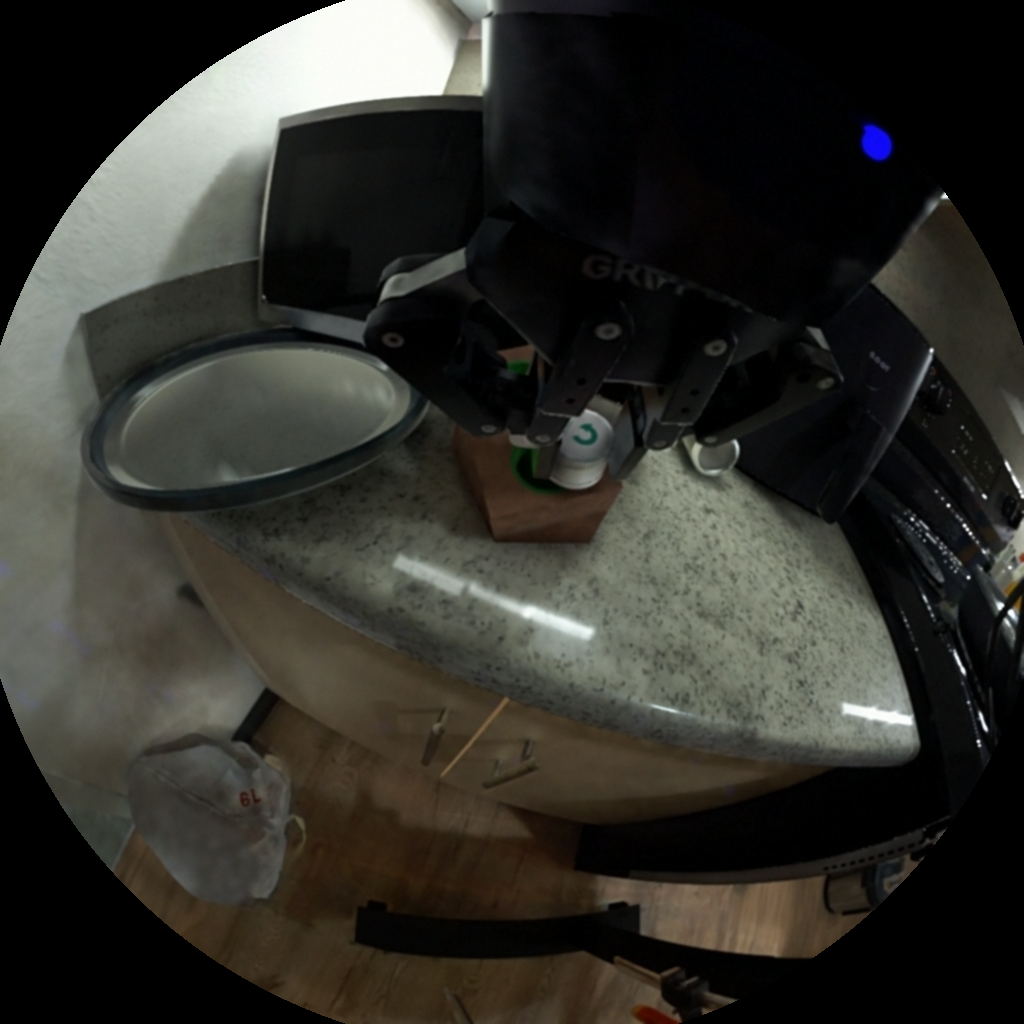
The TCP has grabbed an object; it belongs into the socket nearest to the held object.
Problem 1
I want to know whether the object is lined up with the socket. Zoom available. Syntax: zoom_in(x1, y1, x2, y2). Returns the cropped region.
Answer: zoom_in(470, 350, 690, 570)
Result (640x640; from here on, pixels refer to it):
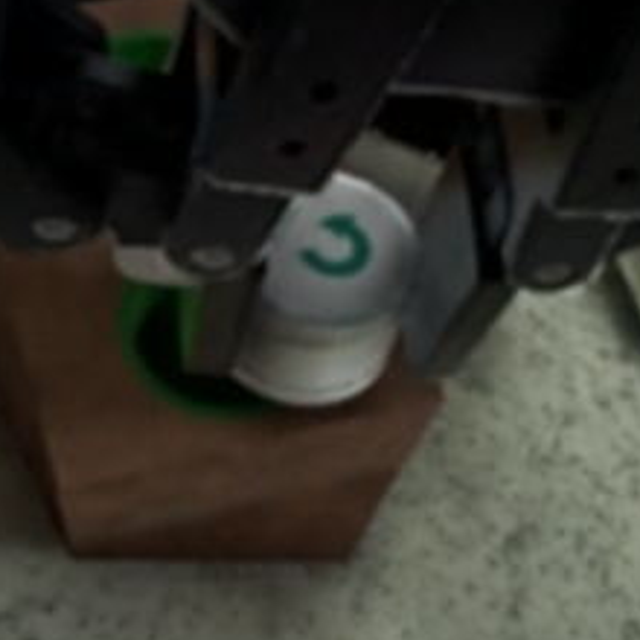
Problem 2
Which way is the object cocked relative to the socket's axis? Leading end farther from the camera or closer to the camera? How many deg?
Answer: closer, 6°
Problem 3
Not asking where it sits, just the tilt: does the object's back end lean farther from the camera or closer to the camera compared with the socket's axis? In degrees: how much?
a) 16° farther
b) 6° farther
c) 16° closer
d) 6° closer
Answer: b
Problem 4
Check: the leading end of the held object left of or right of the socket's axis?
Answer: right
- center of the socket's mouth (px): [225, 321]
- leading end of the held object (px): [299, 324]
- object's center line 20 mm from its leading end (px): [320, 253]
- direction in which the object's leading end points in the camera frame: [-0.02, 0.41, 0.91]
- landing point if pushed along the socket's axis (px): [294, 343]
